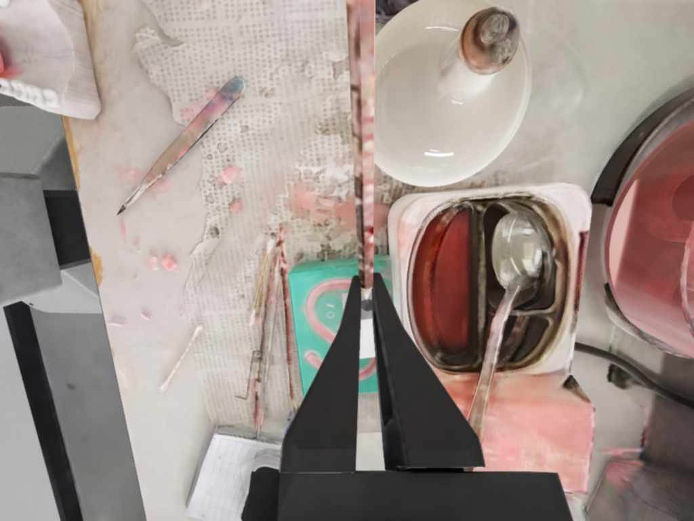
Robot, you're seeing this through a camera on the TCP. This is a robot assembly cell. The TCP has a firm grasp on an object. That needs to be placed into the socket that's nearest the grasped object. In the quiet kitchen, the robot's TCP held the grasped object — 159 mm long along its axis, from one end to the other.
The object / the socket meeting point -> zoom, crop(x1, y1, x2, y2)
crop(320, 240, 430, 350)
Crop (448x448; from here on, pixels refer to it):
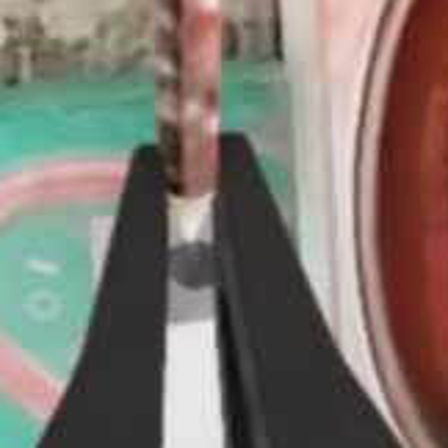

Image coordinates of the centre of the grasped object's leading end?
[191, 240]

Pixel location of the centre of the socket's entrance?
[195, 264]

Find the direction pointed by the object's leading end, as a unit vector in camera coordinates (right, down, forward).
[0.06, 0.72, 0.69]

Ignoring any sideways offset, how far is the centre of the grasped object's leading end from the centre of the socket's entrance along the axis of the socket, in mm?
16.8 mm

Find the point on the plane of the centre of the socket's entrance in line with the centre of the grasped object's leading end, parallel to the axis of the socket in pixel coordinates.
[190, 325]

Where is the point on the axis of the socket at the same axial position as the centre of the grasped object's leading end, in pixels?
[197, 179]

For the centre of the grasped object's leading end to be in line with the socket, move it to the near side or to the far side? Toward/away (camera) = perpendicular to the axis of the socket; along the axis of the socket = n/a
Far side

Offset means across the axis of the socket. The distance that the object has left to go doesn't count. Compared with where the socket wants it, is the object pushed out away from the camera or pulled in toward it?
Pulled in

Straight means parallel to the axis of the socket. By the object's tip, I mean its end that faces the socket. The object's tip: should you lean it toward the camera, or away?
toward

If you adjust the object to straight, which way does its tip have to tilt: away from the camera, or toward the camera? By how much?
Toward the camera, 2.2 degrees

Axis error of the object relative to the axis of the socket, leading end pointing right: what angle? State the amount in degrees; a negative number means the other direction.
1.2

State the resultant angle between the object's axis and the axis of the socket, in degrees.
2.4°
